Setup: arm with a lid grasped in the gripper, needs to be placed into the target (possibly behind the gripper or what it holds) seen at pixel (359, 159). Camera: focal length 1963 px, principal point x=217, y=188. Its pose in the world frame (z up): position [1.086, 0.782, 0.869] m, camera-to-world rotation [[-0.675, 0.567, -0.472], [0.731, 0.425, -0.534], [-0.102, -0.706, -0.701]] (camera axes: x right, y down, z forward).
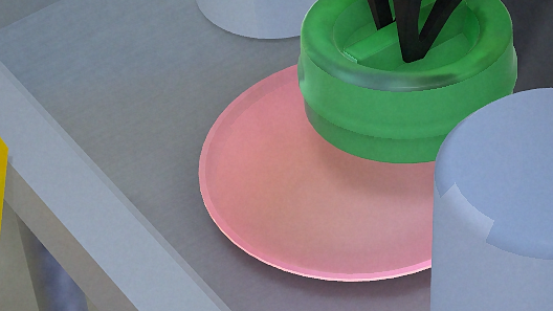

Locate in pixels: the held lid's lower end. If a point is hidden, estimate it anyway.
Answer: x=407, y=99
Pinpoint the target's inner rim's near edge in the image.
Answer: x=364, y=273
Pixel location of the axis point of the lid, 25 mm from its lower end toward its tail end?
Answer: x=406, y=65
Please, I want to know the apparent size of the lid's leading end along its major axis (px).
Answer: 208 px
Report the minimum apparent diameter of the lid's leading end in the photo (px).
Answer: 124 px
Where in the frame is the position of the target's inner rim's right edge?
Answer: x=515, y=149
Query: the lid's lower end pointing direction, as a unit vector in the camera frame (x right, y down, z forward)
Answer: [0.08, 0.77, 0.63]
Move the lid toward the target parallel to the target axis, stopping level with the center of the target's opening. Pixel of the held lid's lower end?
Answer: x=409, y=135
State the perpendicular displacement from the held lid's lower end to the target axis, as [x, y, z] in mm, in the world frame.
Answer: [34.3, -11.2, 0.0]
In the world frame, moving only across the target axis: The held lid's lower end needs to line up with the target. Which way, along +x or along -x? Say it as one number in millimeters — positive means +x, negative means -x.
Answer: 34.3
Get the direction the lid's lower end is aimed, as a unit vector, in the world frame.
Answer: [0.08, 0.05, -1.00]
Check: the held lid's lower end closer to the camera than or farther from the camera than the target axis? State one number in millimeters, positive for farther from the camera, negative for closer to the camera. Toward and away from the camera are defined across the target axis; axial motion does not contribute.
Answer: 18.2
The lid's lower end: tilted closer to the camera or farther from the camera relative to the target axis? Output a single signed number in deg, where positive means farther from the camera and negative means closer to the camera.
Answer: -5.3
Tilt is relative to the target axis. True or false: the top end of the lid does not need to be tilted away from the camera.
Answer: True
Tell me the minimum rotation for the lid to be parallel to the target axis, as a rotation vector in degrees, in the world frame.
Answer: [-3, 5, 0]
